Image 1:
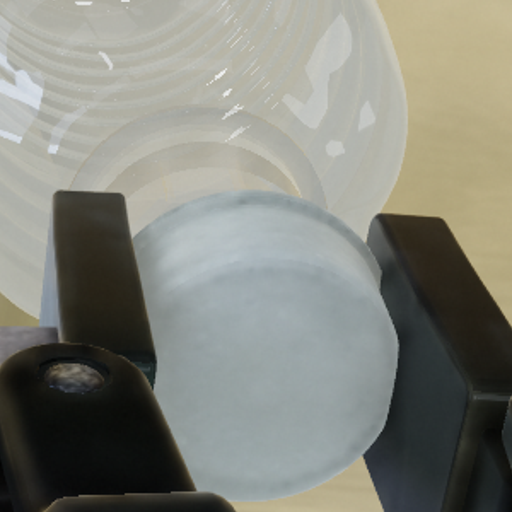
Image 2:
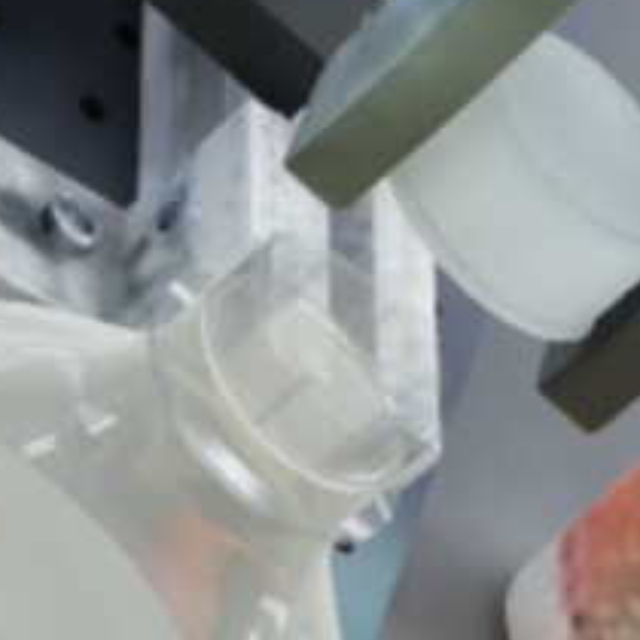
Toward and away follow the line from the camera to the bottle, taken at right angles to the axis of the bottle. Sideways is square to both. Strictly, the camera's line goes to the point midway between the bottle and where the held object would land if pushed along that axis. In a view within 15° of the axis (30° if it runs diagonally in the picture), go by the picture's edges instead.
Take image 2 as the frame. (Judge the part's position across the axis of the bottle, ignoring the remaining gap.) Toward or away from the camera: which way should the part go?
Toward the camera
